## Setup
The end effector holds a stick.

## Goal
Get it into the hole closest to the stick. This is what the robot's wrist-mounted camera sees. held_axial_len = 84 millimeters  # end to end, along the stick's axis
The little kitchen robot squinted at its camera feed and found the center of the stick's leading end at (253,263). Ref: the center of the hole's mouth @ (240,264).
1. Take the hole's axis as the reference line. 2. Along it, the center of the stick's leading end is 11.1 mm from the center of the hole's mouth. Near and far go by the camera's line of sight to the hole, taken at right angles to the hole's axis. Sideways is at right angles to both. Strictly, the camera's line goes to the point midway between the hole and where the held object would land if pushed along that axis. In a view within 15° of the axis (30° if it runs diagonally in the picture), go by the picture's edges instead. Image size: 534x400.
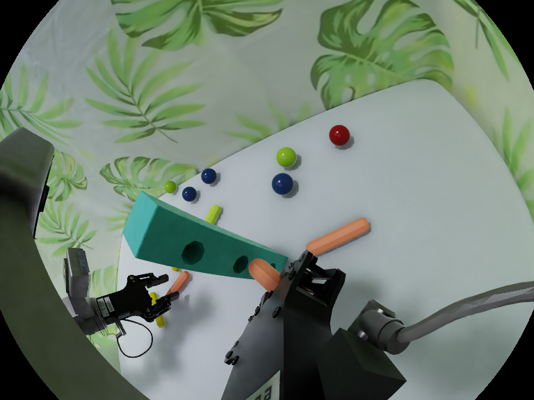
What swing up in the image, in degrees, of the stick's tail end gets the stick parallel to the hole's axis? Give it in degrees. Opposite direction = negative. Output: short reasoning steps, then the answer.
Leading end at (253,263)
30 mm back along its center line: (275,283)
If it were straight, that would be at (277,278)
The difference has a component of 5.8 px down in the image
At about 1.1 px/mm, that's 5.8 / 1.1 = 5.3 mm
Its tail end leans asin(5.3 / 30) = 10° that way, so its leading end points up in the image
=> 10
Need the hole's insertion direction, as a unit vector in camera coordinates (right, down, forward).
[-0.76, -0.26, 0.60]
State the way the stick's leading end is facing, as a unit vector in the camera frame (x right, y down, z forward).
[-0.68, -0.43, 0.59]
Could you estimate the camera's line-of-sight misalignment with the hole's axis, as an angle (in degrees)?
55°
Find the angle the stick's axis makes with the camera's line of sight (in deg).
62°
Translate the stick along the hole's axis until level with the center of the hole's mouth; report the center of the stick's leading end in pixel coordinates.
(245,258)
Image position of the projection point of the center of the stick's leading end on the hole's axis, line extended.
(248,269)
